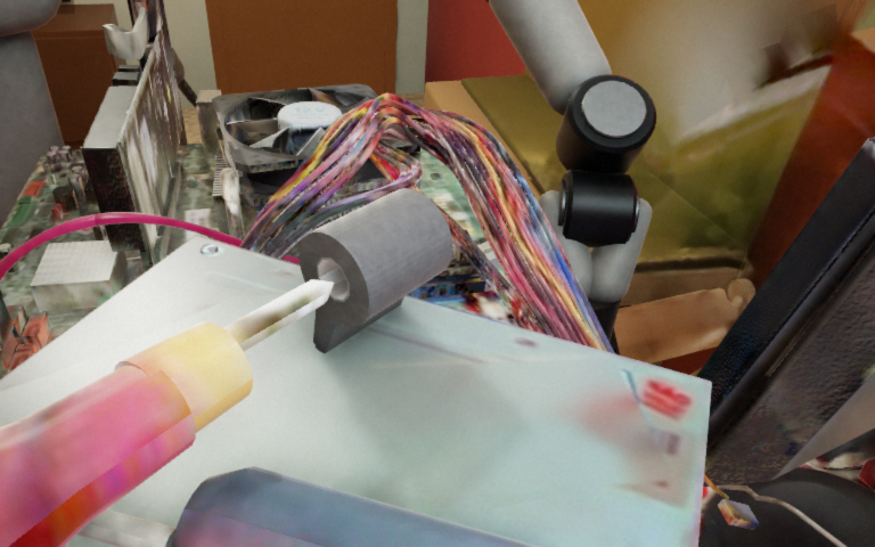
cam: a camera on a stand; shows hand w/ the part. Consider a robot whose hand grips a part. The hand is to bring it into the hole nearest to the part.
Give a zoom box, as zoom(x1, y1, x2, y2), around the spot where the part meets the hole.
zoom(190, 210, 420, 440)
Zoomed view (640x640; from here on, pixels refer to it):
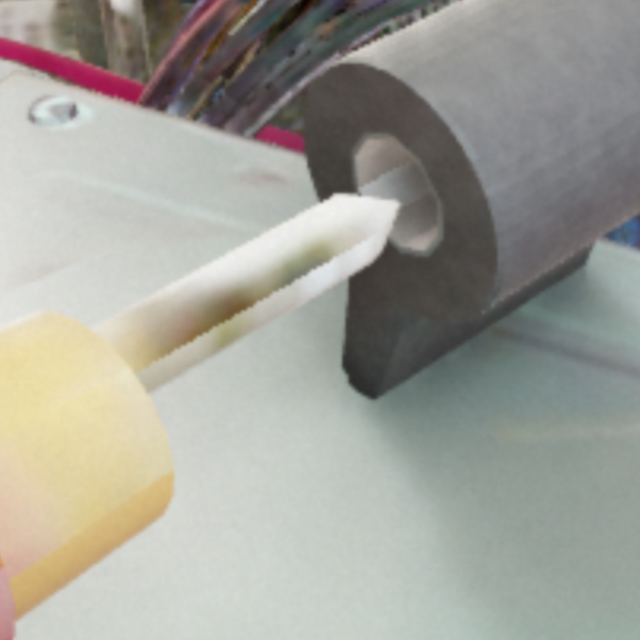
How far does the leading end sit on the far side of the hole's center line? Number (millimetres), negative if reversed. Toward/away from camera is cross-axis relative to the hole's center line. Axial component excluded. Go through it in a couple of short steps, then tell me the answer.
Leading end at [400, 201], hole at [396, 194]
Gap along the axis ≈ 1.9 mm
Pushed straight in, it lands at [419, 191]
Its miss has a component of 21.9 px towards the camera
Scale that way ≈ 7.12 px/mm
Offset = 21.9 / 7.12 = 3.1 mm
=> -3.1
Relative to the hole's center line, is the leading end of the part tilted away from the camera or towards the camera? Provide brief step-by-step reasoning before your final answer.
If it were straight, the part would be seen about 58° from end-on
It's seen about 51° from end-on
Its back end leans 58 - 51 = 7° towards the camera, so its leading end points away from the camera
=> Away
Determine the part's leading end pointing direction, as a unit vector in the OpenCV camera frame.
[0.57, -0.38, 0.73]
